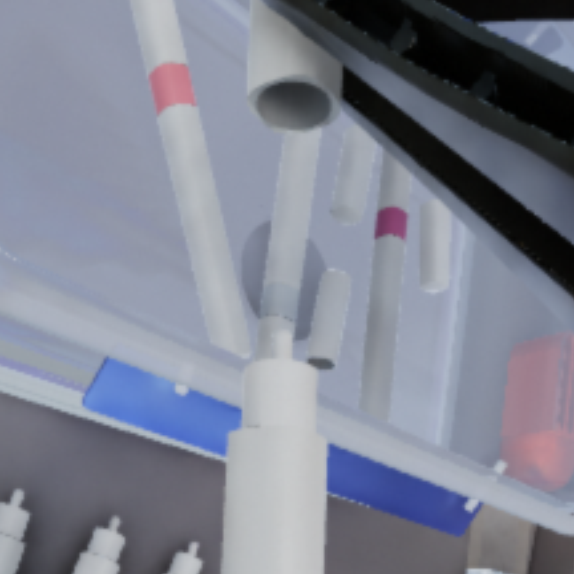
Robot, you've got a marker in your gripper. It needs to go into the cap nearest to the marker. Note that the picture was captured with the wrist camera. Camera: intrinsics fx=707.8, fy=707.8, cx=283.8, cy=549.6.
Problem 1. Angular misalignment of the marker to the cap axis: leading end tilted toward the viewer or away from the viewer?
away

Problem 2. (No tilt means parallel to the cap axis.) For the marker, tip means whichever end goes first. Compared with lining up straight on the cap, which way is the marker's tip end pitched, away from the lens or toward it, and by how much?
Away from the lens, 6°

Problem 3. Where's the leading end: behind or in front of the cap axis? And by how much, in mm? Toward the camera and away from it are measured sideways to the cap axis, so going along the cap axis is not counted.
4 mm in front

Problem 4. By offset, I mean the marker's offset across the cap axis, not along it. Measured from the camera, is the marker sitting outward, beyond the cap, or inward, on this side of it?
Inward

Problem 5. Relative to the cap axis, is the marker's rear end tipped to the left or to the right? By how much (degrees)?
0°
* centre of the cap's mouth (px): (293, 106)
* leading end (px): (282, 329)
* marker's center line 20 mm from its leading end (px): (276, 469)
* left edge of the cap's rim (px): (255, 104)
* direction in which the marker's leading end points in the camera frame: [0.04, -0.99, 0.12]
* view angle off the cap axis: 58°
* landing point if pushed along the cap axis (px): (290, 89)
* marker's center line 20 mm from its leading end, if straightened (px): (277, 472)
